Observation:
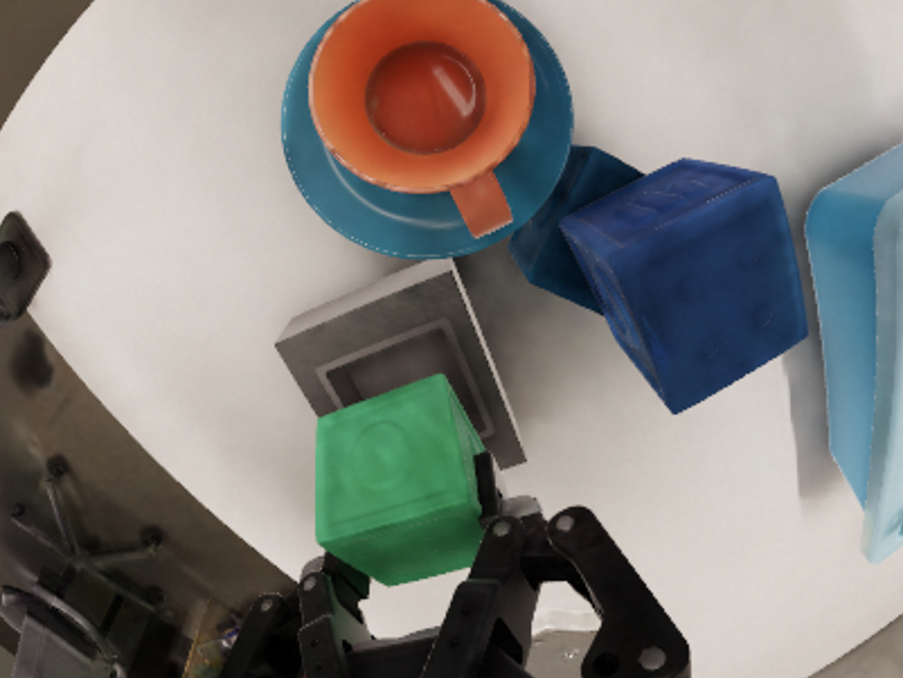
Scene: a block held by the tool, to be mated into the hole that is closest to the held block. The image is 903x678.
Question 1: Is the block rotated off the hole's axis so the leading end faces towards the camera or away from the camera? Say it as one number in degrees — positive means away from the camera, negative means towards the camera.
-15.9

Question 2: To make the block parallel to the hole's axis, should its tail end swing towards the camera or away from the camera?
towards

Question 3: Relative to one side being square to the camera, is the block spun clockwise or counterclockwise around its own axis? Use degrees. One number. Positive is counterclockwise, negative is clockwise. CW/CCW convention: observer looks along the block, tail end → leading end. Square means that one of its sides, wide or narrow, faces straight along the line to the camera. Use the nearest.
20.1

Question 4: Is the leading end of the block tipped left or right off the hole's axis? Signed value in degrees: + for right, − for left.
-8.7

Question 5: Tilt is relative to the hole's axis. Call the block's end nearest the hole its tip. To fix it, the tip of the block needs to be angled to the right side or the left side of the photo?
It needs to be angled to the right side.

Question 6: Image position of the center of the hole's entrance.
[408, 402]

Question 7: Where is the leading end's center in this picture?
[405, 433]

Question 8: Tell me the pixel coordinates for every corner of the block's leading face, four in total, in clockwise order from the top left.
[314, 417], [442, 369], [484, 446], [377, 481]

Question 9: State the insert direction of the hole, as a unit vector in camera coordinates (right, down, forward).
[-0.04, -0.50, 0.86]

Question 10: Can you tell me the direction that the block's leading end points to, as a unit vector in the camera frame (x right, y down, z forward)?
[-0.16, -0.72, 0.67]

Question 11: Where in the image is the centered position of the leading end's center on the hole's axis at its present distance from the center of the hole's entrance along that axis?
[405, 431]

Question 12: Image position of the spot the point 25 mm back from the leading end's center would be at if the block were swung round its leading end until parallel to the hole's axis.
[402, 472]

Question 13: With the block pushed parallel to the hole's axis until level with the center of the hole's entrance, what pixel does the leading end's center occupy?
[407, 404]
